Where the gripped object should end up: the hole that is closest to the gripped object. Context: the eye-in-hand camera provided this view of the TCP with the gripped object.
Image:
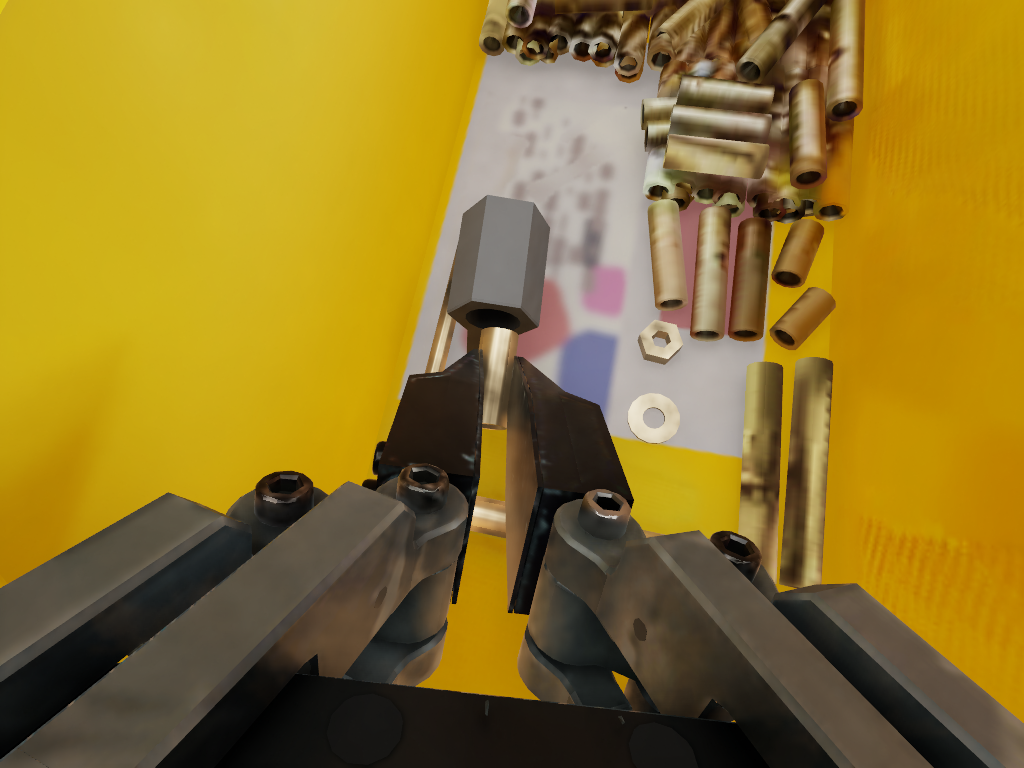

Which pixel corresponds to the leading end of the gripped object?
(499, 333)

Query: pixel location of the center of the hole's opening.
(493, 320)

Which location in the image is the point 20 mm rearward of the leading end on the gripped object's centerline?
(487, 423)

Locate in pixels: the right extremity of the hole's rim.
(520, 324)

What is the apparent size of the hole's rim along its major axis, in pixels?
55 px

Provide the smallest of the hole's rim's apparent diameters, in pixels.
21 px

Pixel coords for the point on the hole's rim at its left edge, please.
(465, 316)

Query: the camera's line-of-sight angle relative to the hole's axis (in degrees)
67 degrees

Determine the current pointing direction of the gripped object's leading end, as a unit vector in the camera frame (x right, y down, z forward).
[0.12, -0.97, 0.23]

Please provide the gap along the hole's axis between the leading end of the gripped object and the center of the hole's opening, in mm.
3.0 mm

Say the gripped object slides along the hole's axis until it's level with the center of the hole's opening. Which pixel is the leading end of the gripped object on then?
(501, 321)

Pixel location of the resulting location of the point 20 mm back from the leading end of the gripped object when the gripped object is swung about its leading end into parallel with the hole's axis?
(488, 422)

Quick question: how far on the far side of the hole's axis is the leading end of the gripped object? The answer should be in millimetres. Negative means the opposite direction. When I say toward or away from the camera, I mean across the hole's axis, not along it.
-0.2

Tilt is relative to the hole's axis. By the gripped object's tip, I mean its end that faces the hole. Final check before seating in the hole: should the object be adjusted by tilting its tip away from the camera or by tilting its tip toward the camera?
It should be adjusted by tilting its tip 3° away from the camera.

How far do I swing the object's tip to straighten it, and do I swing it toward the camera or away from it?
3°, away from the camera
